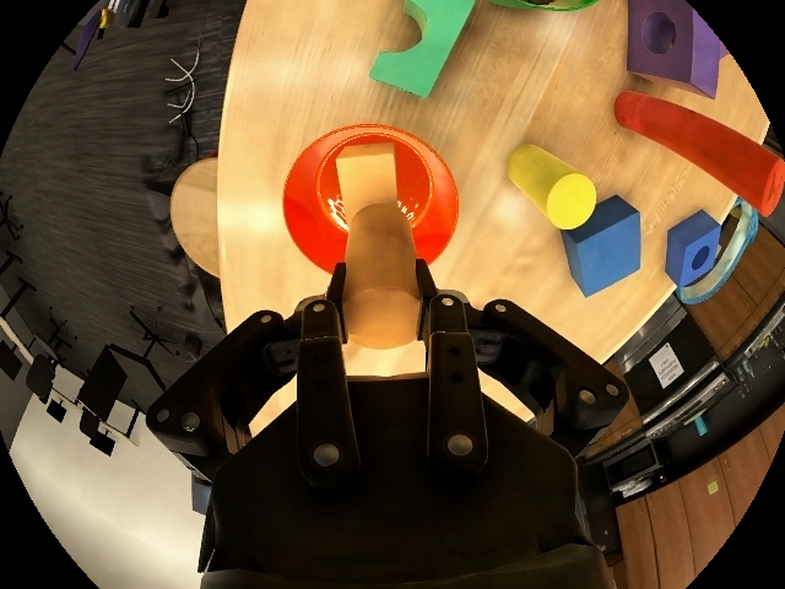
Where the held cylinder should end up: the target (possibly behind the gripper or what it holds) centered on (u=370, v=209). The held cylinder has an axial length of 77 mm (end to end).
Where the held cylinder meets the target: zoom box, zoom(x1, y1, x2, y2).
zoom(280, 80, 570, 370)
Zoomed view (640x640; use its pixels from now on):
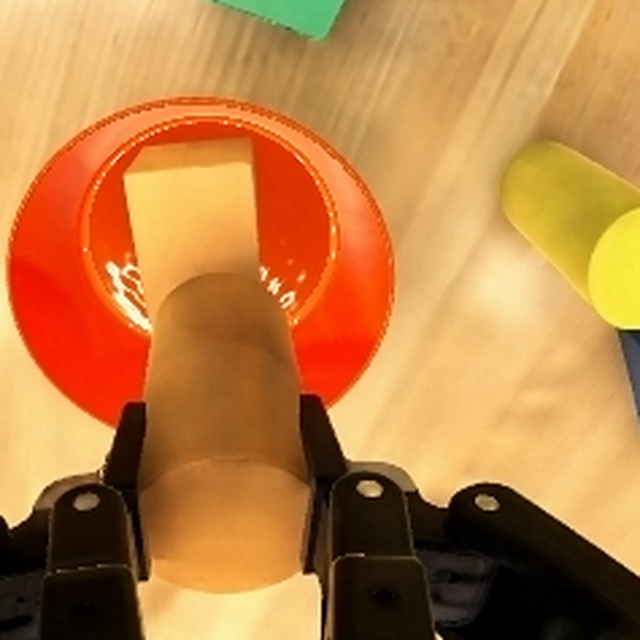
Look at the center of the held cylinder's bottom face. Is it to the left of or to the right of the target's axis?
Right
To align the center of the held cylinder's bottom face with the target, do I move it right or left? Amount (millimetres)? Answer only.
8.0 mm left
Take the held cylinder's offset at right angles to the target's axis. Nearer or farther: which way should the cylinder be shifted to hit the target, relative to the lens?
Nearer
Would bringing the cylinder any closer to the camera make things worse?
No
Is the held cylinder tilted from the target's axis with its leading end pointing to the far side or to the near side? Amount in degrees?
1° to the far side
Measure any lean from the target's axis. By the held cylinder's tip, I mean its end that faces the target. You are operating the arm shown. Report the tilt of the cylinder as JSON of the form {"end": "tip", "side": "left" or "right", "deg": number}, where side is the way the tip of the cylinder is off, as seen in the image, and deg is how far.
{"end": "tip", "side": "left", "deg": 4}
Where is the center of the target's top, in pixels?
[200, 285]
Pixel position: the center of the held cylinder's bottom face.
[221, 333]
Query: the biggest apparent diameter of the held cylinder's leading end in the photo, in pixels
135
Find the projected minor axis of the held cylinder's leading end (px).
117
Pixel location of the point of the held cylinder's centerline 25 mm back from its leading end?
[223, 381]
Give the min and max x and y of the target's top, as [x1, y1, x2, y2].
[121, 162, 268, 389]
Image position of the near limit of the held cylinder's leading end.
[230, 271]
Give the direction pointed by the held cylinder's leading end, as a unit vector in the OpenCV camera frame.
[-0.06, -0.66, 0.75]
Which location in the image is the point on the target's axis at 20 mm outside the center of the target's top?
[195, 314]
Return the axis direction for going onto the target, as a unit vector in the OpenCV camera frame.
[0.01, -0.66, 0.75]
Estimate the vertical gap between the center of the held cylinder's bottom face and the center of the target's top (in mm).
23.7
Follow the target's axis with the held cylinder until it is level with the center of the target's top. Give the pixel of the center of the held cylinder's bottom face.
[224, 296]
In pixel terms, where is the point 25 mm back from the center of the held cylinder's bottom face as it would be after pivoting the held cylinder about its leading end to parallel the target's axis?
[216, 381]
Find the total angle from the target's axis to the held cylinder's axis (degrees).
4
